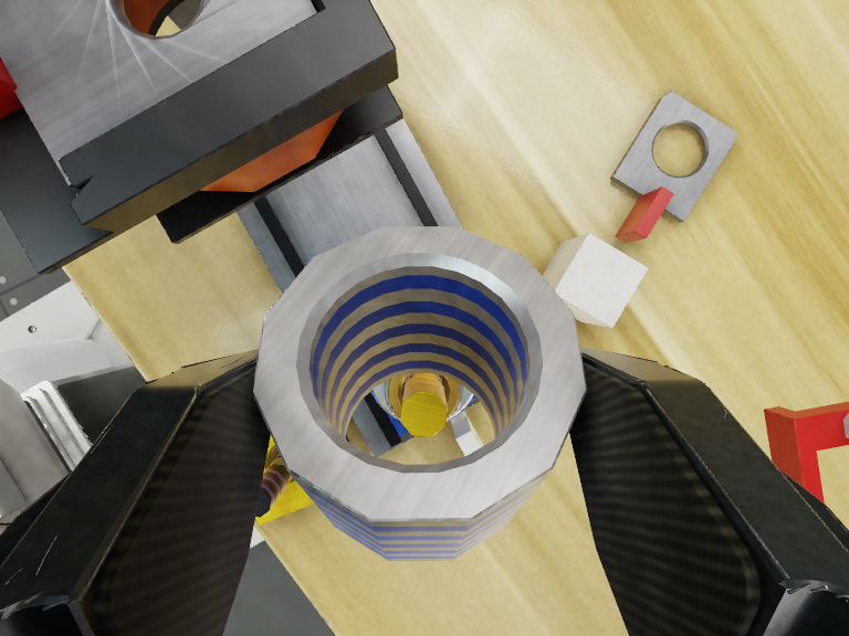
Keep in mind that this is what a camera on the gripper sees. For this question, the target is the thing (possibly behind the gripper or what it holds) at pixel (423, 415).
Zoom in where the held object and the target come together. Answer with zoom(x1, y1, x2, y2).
zoom(260, 286, 610, 636)
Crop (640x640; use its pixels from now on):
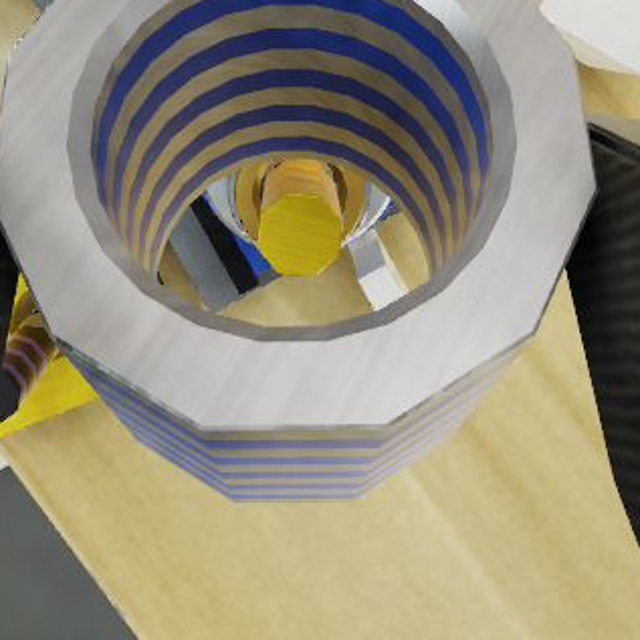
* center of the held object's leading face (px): (293, 288)
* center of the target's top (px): (299, 236)
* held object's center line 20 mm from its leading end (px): (292, 227)
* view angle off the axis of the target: 13.2°
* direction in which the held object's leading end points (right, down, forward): [-0.01, 0.51, 0.86]
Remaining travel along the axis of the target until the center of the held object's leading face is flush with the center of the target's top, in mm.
Hard to tell from nearly end-on: roughly 6 to 21 mm. A look from the side would help.
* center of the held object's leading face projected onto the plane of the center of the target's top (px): (293, 249)
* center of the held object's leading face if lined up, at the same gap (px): (300, 272)
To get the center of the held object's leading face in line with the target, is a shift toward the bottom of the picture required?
no
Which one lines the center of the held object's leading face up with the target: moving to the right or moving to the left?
right
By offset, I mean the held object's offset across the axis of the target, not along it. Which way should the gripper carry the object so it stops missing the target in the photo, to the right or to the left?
It should carry it to the right.
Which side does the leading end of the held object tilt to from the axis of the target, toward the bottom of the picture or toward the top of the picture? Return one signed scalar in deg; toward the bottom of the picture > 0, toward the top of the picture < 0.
33.2
